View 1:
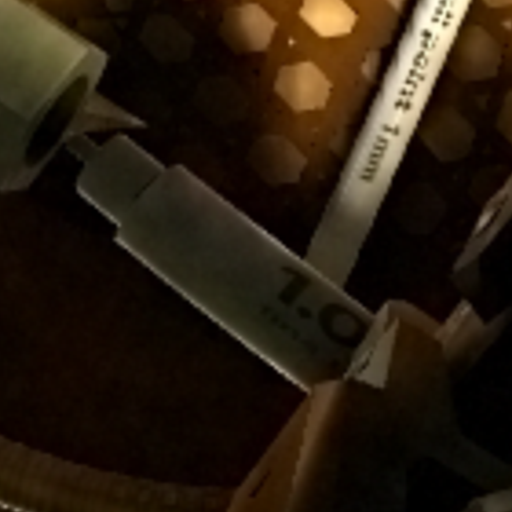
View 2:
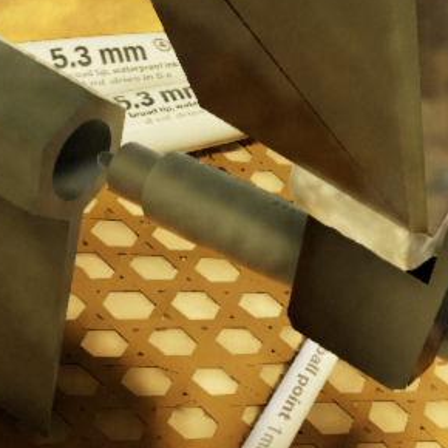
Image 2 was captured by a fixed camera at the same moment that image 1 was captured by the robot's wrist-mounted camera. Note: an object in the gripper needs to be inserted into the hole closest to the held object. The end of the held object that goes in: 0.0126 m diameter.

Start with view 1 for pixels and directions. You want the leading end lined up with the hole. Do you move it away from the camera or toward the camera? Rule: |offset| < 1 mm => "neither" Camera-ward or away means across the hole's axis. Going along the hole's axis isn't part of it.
away
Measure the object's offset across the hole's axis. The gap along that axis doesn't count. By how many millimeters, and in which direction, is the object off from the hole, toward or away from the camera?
2 mm toward the camera
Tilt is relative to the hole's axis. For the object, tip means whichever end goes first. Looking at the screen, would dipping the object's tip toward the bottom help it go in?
Yes
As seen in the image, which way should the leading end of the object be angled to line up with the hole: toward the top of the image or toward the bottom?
bottom
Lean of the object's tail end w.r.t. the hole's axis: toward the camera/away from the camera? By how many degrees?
toward, 8 deg
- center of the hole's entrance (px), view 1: (55, 122)
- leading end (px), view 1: (69, 136)
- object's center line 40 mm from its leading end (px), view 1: (319, 343)
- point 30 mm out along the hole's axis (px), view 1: (253, 252)
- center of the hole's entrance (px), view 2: (82, 160)
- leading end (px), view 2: (99, 156)
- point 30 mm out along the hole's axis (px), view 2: (240, 250)
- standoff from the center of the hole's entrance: 0.3 cm
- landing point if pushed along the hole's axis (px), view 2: (83, 147)
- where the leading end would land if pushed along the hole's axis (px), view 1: (50, 123)
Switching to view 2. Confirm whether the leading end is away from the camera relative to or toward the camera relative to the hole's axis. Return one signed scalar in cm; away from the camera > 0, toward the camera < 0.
-0.2
